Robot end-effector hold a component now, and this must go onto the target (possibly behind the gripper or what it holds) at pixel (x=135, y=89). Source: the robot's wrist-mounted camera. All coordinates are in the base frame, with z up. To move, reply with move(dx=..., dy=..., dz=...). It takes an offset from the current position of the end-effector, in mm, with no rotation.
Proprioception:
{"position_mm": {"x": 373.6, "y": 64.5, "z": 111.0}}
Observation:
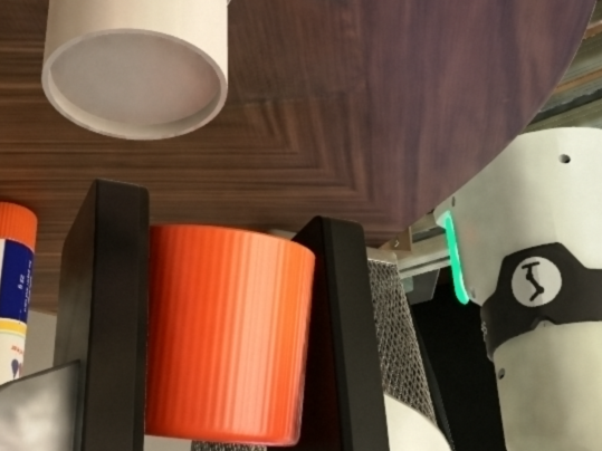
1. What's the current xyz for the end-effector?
{"x": 373.6, "y": 64.5, "z": 111.0}
